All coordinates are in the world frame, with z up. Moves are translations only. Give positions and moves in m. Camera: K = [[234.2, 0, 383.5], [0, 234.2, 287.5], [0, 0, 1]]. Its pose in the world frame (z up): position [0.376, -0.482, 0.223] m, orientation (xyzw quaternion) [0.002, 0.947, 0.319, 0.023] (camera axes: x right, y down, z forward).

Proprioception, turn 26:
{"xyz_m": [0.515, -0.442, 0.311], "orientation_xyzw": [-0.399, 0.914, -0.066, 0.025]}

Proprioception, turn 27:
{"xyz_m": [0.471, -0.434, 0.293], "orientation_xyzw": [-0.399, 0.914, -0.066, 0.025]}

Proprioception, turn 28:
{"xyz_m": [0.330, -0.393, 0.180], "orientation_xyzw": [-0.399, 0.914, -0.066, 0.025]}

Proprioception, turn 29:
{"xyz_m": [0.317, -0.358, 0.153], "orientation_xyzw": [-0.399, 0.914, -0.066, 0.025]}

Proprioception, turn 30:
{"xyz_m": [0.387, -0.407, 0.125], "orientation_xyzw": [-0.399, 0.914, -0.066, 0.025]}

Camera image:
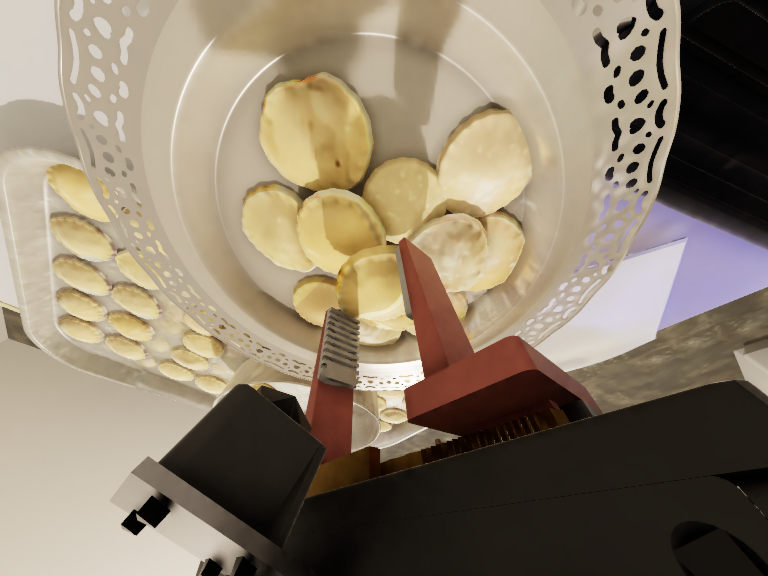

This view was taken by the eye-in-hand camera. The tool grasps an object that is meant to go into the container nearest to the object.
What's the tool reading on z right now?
0.125
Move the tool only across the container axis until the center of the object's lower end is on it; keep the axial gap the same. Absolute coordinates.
[0.402, -0.421, 0.125]
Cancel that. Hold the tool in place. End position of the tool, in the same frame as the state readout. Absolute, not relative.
[0.387, -0.407, 0.125]
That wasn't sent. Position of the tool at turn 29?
[0.317, -0.358, 0.153]
